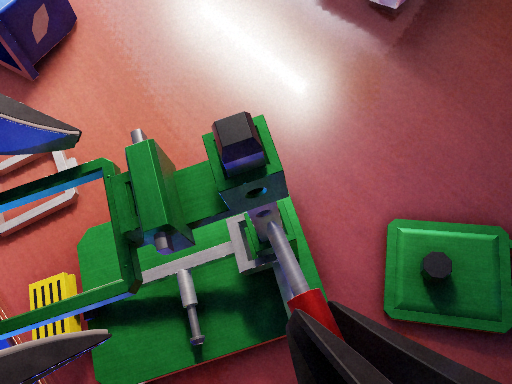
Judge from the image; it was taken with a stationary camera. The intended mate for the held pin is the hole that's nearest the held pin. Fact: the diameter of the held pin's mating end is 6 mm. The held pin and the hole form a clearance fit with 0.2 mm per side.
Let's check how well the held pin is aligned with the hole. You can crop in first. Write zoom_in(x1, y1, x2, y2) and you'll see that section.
zoom_in(190, 170, 330, 310)
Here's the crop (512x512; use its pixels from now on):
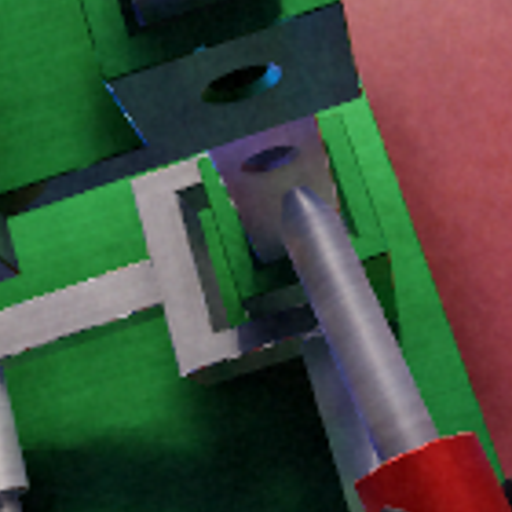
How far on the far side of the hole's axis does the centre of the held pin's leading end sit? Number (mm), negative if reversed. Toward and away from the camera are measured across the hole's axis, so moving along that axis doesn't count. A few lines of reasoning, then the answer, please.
Leading end at (294, 191), hole at (240, 82)
Gap along the axis ≈ 12.3 mm
Pushed straight in, it lands at (257, 81)
Its miss has a component of 4.5 px away from the camera
Scale that way ≈ 3.51 px/mm
Offset = 4.5 / 3.51 = 1.3 mm
So: 1.3
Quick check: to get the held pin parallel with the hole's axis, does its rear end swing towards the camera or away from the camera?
Away
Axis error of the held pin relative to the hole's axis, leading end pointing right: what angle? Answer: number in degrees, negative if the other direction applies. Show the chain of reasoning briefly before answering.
Leading end at (294, 191)
30 mm back along its center line: (419, 471)
If it were straight, that would be at (393, 485)
The difference has a component of 28.2 px right
At about 10.85 px/mm, that's 28.2 / 10.85 = 2.6 mm
Its rear end leans asin(2.6 / 30) = 5° that way, so its leading end points left
So: -5
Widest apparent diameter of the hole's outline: 68 px
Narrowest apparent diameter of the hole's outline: 24 px
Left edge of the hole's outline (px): (207, 93)
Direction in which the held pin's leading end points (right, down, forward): [-0.37, -0.83, 0.43]
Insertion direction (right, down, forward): [-0.29, -0.88, 0.36]
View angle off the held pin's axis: 69 degrees
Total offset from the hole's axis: 2.2 mm
